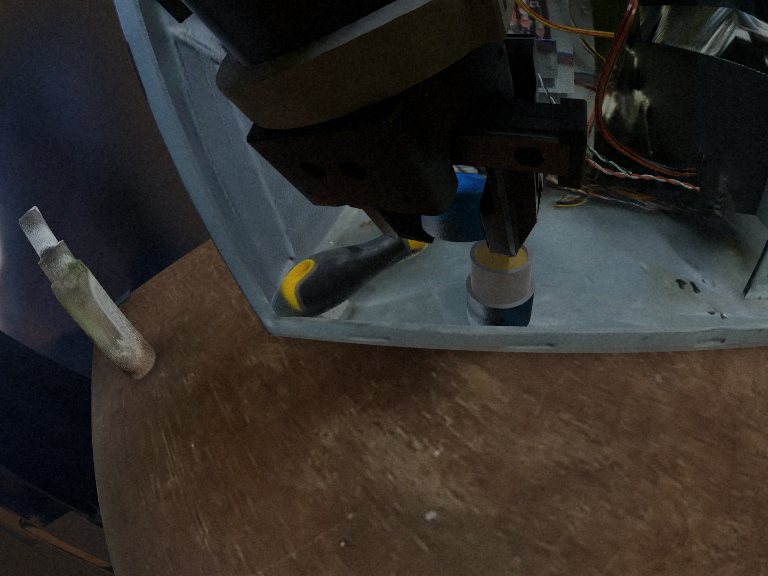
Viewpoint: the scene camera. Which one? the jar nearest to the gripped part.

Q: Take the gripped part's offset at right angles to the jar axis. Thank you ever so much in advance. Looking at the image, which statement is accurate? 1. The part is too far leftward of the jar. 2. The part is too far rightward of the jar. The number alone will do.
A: 1

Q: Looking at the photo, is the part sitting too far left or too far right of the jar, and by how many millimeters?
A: Too far left, 16 mm

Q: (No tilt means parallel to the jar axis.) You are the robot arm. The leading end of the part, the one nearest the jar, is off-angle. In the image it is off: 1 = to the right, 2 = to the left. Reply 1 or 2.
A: 2

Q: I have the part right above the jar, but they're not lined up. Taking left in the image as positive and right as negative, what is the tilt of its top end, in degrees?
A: -3°

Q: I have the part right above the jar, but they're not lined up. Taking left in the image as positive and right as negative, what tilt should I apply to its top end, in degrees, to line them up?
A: 3°

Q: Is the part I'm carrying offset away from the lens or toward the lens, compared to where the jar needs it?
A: It's offset away from the lens.

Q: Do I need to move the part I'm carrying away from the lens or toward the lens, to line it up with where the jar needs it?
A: I need to move it toward the lens.

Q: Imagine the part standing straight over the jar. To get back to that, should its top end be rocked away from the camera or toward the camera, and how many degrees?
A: Toward the camera, 9 degrees.
